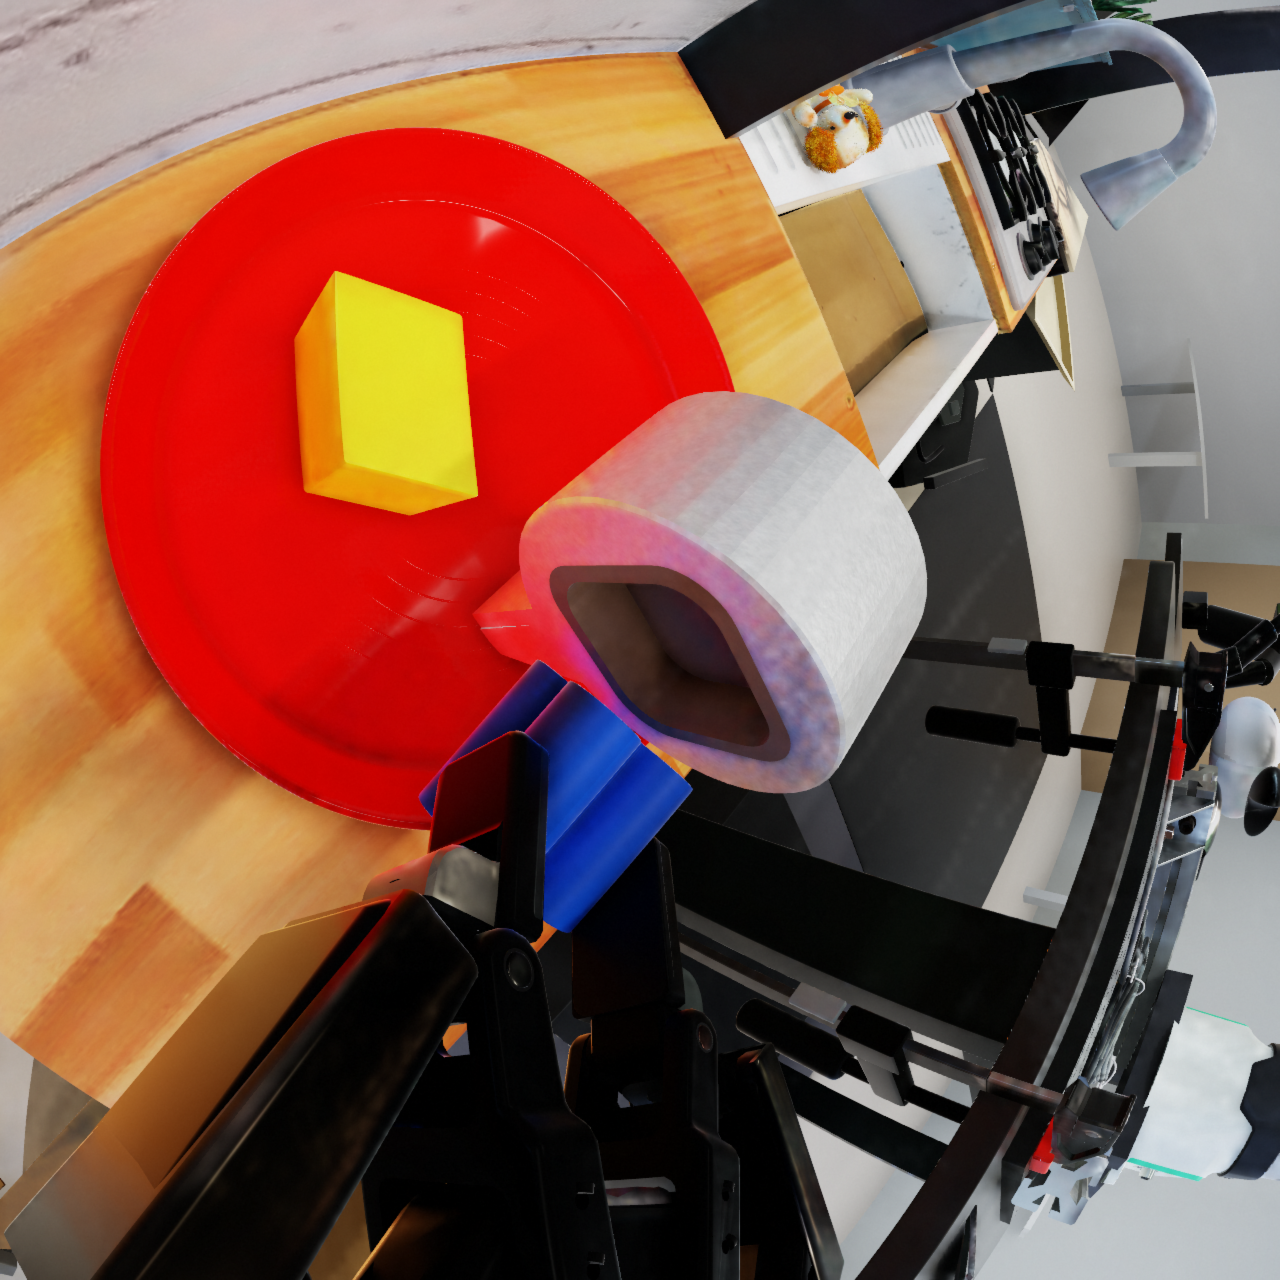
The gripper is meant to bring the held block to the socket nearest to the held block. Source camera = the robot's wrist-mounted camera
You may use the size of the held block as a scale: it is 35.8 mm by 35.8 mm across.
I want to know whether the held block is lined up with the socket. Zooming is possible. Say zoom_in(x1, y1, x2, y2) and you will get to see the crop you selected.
zoom_in(450, 540, 840, 930)
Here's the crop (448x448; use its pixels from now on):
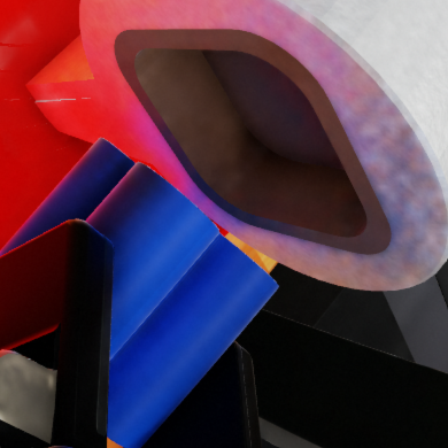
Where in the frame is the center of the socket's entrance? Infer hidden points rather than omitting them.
(245, 144)
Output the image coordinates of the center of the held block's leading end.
(187, 211)
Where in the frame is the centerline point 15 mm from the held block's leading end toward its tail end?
(133, 273)
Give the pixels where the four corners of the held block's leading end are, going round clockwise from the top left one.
(88, 127), (168, 178), (296, 299), (200, 233)
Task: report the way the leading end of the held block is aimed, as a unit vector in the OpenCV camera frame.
[0.64, -0.74, 0.20]
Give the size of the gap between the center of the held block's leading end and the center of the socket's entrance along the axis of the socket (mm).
7.4 mm
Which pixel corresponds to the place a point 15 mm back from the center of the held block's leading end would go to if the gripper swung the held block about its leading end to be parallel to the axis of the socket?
(135, 271)
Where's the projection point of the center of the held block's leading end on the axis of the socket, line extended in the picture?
(218, 176)
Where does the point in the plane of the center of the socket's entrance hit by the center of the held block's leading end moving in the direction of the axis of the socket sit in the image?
(211, 182)
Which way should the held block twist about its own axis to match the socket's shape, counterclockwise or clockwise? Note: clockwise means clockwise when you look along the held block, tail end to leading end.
clockwise
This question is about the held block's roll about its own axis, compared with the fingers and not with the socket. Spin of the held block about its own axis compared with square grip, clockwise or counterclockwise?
counterclockwise
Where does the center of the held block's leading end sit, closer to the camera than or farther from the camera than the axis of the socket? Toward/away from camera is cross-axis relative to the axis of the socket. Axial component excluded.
farther
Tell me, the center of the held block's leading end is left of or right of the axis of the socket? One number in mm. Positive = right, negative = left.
-0.2
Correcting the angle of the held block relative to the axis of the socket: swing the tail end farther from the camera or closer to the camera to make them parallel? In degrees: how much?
closer, 15.9°
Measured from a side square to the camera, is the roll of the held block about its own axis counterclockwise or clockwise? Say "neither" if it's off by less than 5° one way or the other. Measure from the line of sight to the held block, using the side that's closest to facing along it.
clockwise
